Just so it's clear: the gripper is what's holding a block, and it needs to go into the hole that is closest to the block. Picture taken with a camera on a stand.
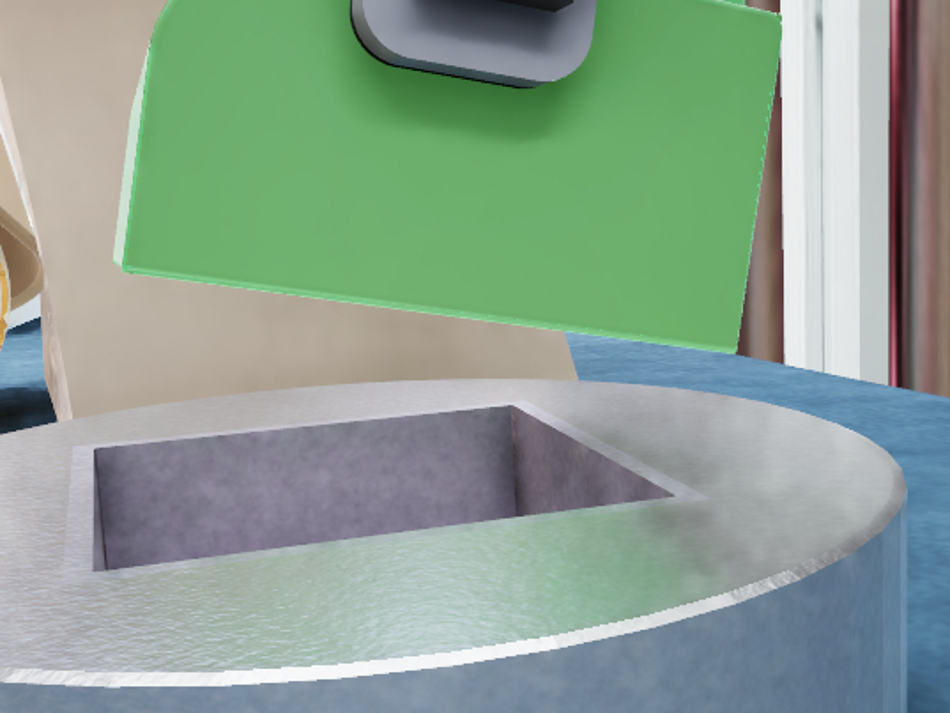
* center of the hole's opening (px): (350, 469)
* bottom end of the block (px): (386, 303)
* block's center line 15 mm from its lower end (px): (403, 178)
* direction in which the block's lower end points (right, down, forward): [-0.14, 0.99, 0.05]
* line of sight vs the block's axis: 89°
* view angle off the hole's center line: 77°
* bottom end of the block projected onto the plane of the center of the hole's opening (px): (398, 485)

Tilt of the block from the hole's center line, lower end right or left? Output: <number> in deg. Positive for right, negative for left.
-11

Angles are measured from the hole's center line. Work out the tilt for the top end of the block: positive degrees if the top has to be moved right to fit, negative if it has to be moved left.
-11°

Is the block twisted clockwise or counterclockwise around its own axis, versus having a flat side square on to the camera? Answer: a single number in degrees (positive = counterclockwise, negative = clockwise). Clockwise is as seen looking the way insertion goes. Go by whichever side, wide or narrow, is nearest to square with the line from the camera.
+12

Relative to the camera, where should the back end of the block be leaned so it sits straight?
Toward the camera

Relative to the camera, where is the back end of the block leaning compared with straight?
Away from the camera

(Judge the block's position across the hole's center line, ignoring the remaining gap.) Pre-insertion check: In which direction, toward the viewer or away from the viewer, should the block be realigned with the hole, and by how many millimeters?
Away from the viewer, 10.3 mm

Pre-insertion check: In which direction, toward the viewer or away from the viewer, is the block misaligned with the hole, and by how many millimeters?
Toward the viewer, 10.3 mm
